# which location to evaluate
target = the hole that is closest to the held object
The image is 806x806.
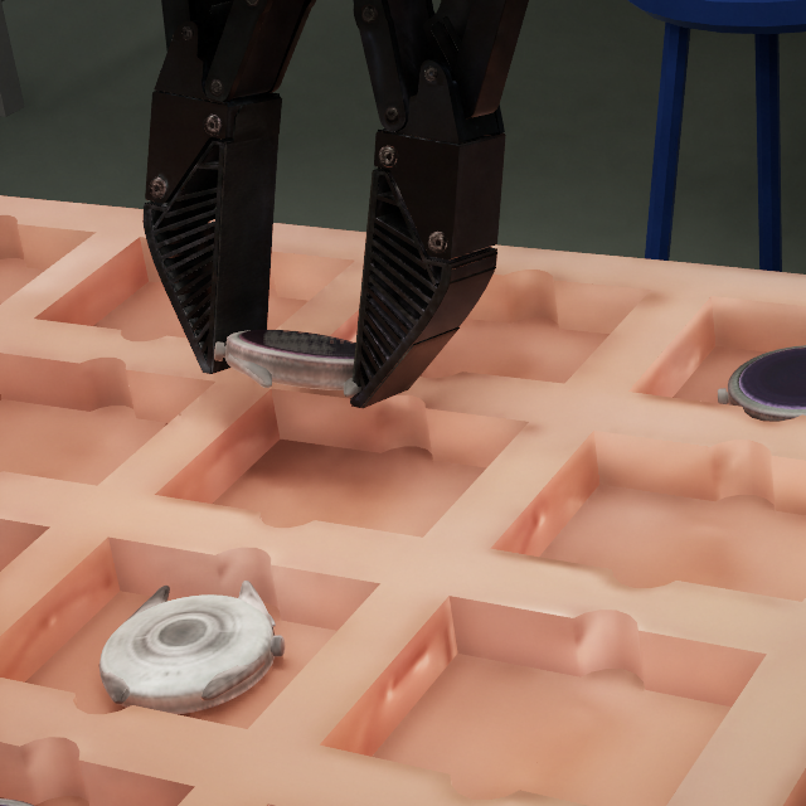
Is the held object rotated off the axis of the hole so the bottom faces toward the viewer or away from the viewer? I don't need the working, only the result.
Toward

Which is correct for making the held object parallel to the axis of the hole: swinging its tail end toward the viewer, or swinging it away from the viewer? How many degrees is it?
Toward, 15°

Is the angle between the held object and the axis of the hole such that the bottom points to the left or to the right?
Left

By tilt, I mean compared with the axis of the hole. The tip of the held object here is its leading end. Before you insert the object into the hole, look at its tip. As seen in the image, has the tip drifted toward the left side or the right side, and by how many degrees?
The left side, 17 degrees

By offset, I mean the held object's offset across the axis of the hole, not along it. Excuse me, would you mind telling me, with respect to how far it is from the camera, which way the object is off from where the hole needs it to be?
Too far from the camera

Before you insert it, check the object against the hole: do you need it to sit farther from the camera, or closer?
Closer

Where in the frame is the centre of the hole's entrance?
[342, 460]

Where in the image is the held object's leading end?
[301, 380]

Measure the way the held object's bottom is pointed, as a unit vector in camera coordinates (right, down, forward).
[-0.14, 0.97, 0.18]

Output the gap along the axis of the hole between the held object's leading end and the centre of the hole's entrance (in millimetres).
12.7 mm

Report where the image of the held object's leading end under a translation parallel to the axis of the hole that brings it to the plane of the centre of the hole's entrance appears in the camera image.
[308, 422]
